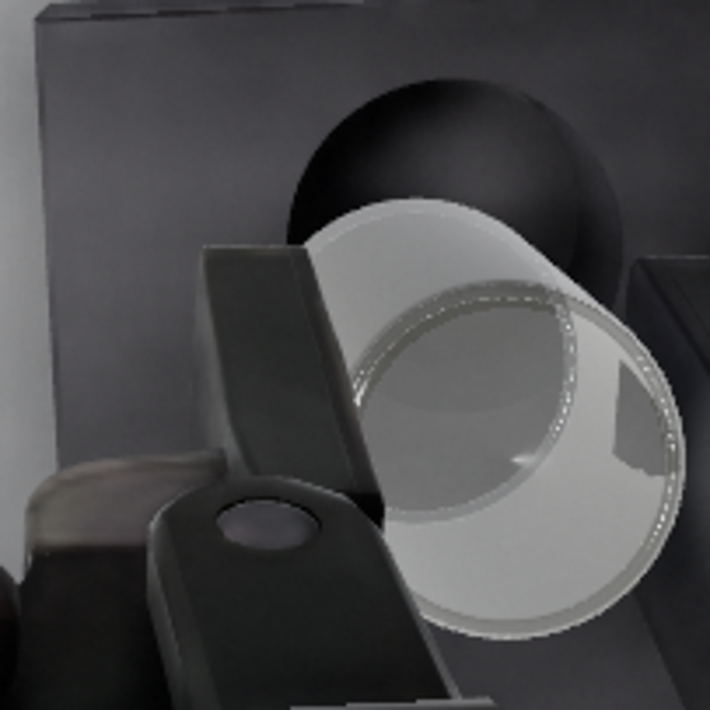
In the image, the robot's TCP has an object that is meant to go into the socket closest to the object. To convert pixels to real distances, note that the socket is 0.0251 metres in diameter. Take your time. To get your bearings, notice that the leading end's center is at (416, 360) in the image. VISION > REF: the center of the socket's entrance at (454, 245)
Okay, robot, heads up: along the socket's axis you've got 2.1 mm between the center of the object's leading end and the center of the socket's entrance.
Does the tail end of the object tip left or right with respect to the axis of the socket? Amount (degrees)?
right, 4°

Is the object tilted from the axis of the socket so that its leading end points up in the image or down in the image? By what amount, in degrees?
0°

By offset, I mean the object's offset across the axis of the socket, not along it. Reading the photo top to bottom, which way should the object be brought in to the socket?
Toward the top

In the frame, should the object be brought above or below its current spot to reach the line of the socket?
Above

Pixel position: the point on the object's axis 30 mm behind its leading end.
(494, 447)

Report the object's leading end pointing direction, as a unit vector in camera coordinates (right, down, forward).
[0.00, 0.02, 1.00]

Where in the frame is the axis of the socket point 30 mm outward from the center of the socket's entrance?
(509, 312)

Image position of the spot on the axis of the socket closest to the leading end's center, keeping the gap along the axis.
(458, 249)

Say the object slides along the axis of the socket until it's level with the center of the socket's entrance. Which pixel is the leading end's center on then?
(413, 355)

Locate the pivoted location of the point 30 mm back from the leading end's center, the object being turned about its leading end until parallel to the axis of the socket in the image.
(464, 450)
